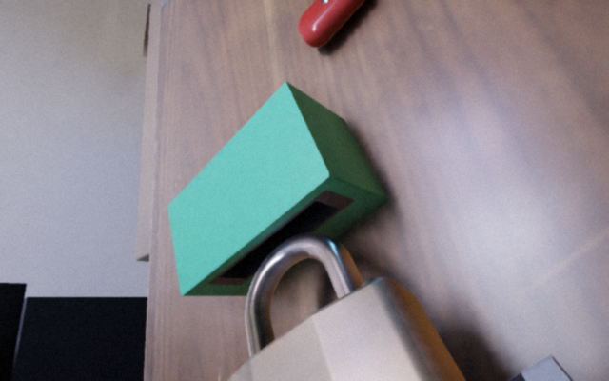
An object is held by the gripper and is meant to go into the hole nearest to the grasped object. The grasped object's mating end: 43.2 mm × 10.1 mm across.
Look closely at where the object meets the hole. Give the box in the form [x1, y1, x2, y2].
[130, 81, 430, 381]
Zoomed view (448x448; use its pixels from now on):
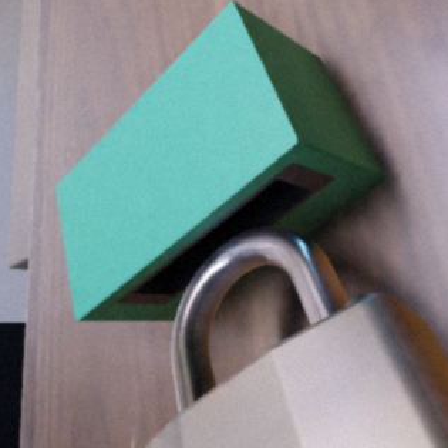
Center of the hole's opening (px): (218, 244)
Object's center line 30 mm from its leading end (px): (268, 383)
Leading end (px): (227, 247)
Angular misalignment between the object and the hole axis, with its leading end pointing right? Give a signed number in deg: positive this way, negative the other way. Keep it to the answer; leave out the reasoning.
1.4
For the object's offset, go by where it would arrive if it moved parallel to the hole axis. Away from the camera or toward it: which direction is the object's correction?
Away from the camera.
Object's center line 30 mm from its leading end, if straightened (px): (278, 398)
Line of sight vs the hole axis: 65.3 degrees
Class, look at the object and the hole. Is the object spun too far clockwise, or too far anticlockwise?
clockwise
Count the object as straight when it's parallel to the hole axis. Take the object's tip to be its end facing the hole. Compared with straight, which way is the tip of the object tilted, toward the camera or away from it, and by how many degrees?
Away from the camera, 17.2°
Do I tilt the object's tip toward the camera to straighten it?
Yes.
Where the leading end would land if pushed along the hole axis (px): (224, 238)
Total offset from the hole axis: 0.26 cm
